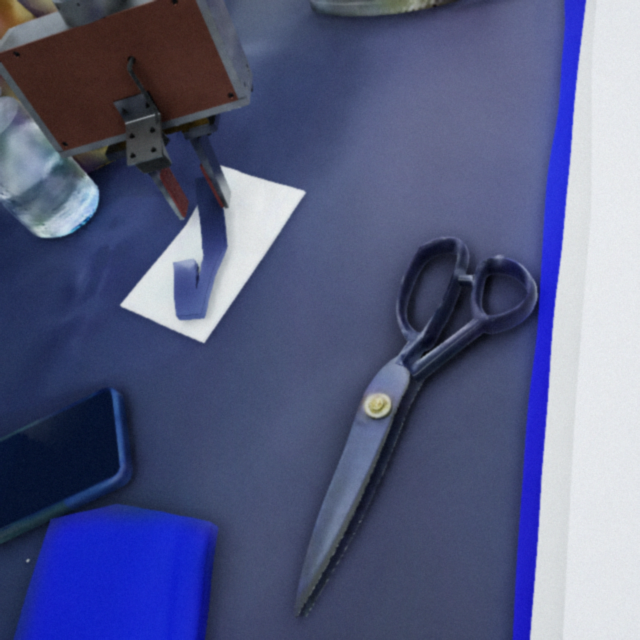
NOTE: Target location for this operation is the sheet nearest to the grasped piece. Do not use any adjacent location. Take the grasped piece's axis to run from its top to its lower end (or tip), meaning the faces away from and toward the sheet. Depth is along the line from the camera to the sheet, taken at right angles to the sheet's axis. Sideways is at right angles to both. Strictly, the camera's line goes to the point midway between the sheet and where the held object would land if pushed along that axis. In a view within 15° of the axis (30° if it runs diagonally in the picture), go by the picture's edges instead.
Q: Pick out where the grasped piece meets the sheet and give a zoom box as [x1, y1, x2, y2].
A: [90, 110, 400, 420]
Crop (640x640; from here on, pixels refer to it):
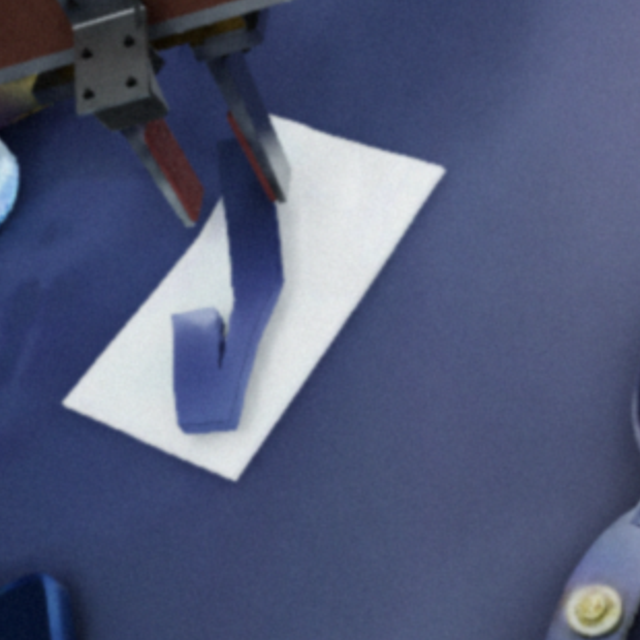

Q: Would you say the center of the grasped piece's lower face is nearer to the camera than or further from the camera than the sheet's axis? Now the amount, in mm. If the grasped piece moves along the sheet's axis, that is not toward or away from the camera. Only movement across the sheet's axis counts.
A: Nearer, 5.4 mm

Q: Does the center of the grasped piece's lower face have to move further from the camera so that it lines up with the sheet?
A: Yes

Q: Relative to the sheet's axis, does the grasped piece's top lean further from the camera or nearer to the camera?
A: Nearer

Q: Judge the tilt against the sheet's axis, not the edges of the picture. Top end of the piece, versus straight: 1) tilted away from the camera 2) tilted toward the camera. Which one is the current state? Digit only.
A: 2

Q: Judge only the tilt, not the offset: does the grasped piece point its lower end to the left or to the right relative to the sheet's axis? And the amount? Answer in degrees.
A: Left, 1°

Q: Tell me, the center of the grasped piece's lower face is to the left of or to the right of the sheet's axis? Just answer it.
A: Left

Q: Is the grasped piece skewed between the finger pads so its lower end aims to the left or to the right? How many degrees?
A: Can't tell exactly from this view: somewhere between 17° left and 12° right. A closer look or another angle would help.

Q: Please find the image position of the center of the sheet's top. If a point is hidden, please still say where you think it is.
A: [253, 275]

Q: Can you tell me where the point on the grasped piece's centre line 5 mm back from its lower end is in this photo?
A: [232, 270]

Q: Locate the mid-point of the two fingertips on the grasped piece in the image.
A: [238, 196]

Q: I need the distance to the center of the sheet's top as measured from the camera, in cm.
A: 53.1 cm

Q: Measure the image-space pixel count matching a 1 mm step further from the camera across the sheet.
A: 1.6

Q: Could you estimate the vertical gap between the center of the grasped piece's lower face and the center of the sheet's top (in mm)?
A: 7.9 mm

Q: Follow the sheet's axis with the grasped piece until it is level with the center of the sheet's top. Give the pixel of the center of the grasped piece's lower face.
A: [246, 291]

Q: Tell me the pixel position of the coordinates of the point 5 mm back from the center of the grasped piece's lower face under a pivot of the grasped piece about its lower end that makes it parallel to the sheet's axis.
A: [231, 270]
